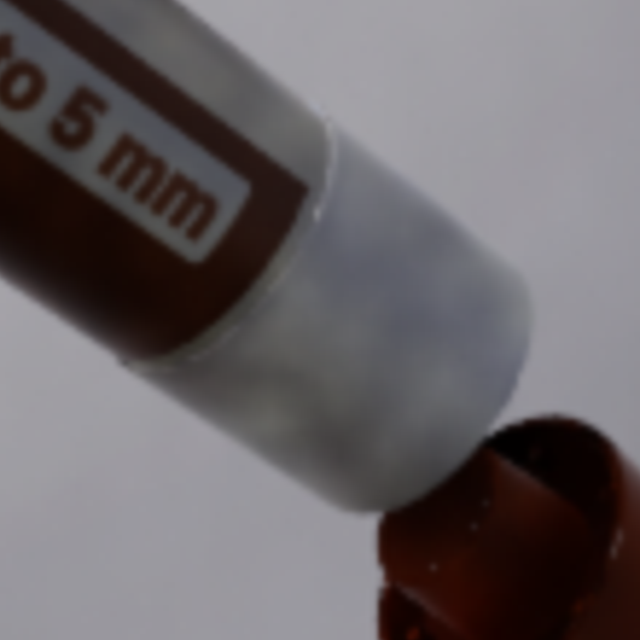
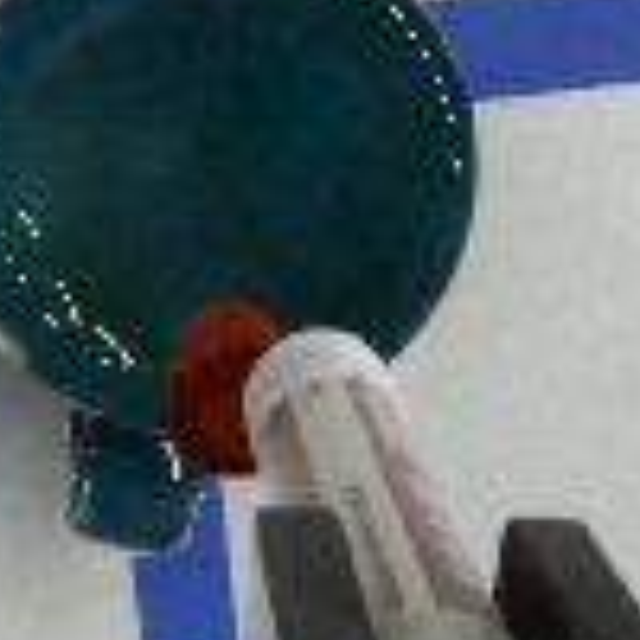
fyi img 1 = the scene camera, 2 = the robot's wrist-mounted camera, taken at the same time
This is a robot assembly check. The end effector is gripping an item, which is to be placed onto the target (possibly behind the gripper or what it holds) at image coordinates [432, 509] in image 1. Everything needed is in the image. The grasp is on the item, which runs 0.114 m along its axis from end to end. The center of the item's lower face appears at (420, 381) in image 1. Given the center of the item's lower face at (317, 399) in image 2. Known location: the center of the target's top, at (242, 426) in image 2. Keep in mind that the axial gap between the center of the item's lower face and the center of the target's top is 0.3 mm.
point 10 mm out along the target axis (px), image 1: (309, 422)
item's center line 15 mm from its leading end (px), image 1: (235, 246)
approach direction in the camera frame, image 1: [0.64, 0.53, 0.55]
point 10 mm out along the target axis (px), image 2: (248, 455)
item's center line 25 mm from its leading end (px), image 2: (343, 470)
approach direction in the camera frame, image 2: [-0.01, -0.39, 0.92]
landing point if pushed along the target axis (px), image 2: (317, 398)
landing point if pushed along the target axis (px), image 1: (424, 384)
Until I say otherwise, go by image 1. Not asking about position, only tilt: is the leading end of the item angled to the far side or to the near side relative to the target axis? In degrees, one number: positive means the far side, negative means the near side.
-1
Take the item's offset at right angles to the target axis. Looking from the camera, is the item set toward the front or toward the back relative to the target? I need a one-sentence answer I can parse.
It is set toward the back.
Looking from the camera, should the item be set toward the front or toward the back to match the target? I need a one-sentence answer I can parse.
It should be set toward the front.
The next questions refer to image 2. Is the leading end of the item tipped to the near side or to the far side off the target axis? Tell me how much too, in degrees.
1° to the far side
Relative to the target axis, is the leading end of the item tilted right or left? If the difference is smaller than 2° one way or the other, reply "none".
none
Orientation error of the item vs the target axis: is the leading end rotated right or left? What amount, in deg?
1° left
